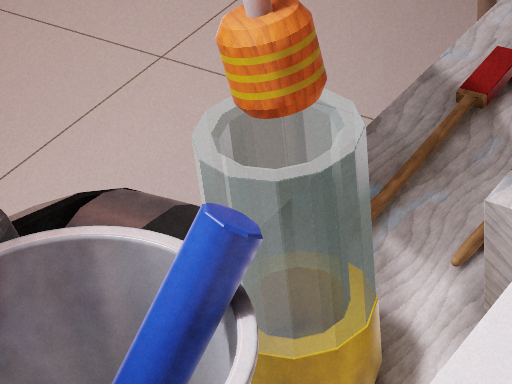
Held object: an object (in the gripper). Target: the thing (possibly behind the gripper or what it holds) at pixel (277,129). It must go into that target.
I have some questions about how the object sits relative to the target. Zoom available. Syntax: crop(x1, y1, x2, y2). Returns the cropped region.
crop(160, 0, 430, 270)
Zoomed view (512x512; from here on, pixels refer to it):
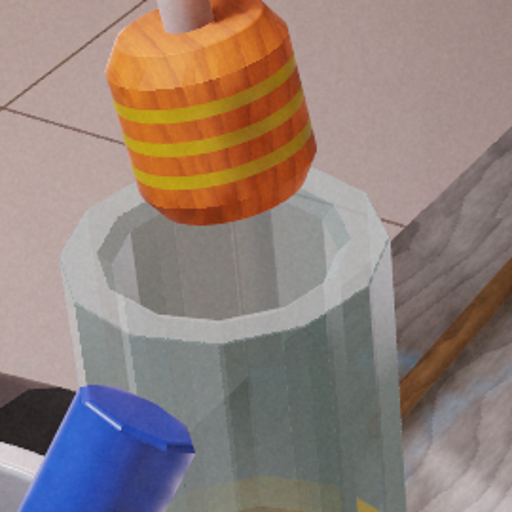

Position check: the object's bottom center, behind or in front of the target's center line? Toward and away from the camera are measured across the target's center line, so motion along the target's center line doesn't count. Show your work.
Bottom at (233, 191), target at (223, 246)
Gap along the axis ≈ 6.4 mm
Pushed straight in, it lands at (237, 229)
Its miss has a component of 15.2 px away from the viewer
Scale that way ≈ 3.89 px/mm
Offset = 15.2 / 3.89 = 3.9 mm
=> behind

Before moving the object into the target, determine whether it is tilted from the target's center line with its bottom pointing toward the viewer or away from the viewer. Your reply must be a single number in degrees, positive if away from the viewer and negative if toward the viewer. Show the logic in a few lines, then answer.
If it were straight, the object would be seen about 57° from end-on
It's seen about 67° from end-on
Its top leans 67 - 57 = 10° away from the viewer, so its bottom points toward the viewer
=> -10

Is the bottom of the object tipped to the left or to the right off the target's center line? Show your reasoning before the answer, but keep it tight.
Bottom at (233, 191)
20 mm back along its center line: (199, 63)
If it were straight, that would be at (221, 69)
The difference has a component of 20.7 px to the left
At about 7.26 px/mm, that's 20.7 / 7.26 = 2.9 mm
Its top leans asin(2.9 / 20) = 8° that way, so its bottom points to the right
=> right

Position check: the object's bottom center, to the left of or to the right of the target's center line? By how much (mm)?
right, 2.3 mm

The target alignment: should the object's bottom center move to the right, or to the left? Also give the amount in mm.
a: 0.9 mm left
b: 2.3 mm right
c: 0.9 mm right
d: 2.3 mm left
d
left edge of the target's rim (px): (100, 259)
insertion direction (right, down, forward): [0.10, 0.80, 0.59]
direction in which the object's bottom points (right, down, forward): [0.25, 0.86, 0.45]
